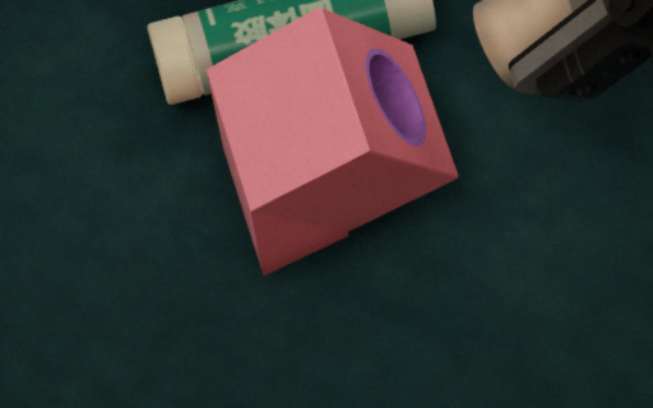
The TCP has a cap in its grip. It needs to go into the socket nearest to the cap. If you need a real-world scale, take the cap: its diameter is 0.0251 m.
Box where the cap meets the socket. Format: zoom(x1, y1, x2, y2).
zoom(240, 0, 600, 360)
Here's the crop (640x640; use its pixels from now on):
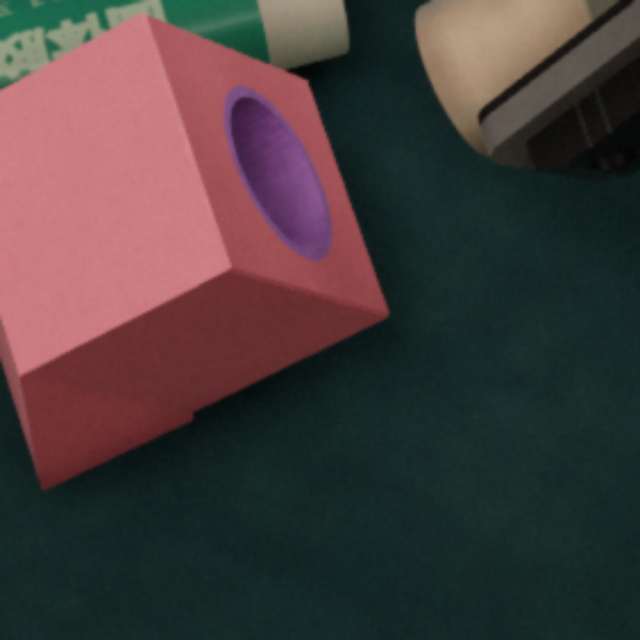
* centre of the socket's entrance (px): (278, 172)
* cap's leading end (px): (456, 81)
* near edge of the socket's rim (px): (250, 187)
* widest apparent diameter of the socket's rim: 168 px
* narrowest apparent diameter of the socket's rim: 62 px
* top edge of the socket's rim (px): (240, 97)
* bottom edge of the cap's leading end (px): (493, 157)
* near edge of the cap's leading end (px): (435, 93)
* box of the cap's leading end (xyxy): [414, 5, 498, 158]
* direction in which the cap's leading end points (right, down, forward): [-0.83, 0.39, 0.40]
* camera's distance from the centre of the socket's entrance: 50.4 cm
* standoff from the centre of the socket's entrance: 30.4 mm
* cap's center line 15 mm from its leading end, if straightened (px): (542, 37)
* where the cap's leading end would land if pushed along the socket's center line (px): (289, 168)
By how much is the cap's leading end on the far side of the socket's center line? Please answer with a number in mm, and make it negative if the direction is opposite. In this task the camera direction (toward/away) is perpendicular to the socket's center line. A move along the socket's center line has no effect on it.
4.8
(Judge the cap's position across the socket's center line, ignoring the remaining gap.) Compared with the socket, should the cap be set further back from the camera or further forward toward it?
Further forward
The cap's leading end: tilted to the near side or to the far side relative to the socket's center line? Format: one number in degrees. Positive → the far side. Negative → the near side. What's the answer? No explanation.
-2
